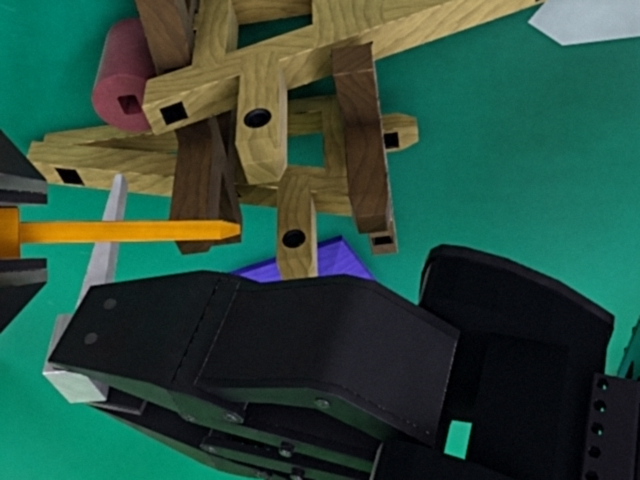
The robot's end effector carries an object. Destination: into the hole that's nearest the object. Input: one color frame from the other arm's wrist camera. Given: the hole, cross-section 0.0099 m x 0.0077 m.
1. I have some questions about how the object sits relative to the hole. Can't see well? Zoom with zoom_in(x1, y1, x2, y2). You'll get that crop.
zoom_in(50, 70, 240, 260)
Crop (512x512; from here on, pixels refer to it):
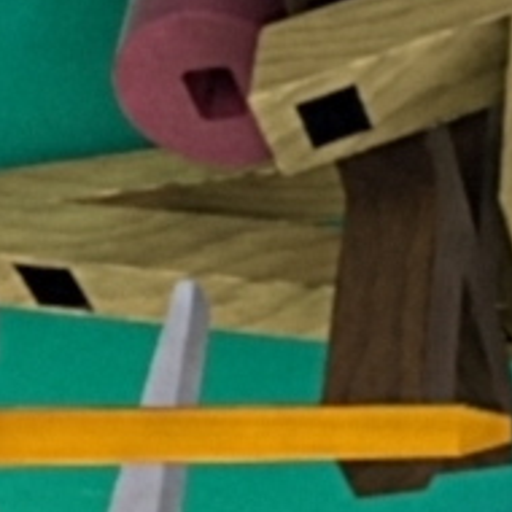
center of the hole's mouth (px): [215, 94]
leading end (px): [194, 293]
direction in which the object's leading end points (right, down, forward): [0.01, -0.79, 0.62]
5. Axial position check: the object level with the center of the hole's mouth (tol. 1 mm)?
no
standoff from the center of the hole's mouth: 34.6 mm
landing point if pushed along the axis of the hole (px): [227, 124]
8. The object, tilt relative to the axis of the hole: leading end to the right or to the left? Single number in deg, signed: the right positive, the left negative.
1
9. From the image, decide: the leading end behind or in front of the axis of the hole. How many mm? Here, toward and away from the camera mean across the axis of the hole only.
5.5 mm behind
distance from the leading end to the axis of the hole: 6.1 mm
